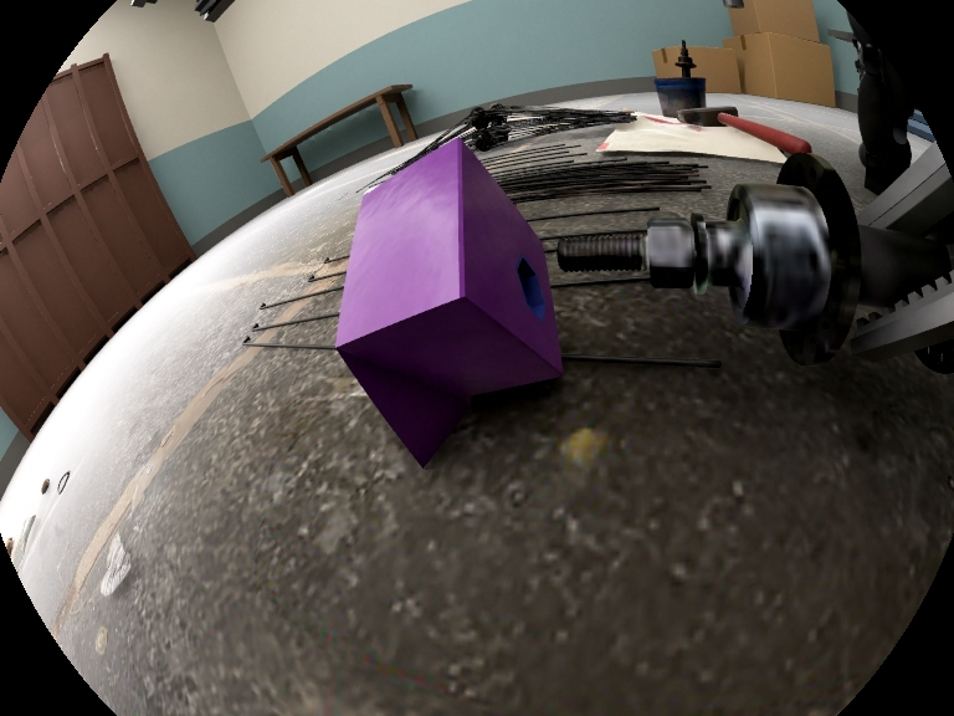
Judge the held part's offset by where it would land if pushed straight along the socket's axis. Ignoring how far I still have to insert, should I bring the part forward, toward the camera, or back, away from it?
I should bring it back.
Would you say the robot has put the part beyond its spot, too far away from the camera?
No
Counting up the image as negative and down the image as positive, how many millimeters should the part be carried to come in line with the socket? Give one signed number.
+4.9 mm
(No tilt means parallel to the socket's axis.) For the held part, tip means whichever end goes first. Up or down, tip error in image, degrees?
Up 15°
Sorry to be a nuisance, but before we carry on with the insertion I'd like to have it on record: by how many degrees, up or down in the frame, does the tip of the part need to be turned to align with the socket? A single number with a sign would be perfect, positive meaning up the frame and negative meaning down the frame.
-15°
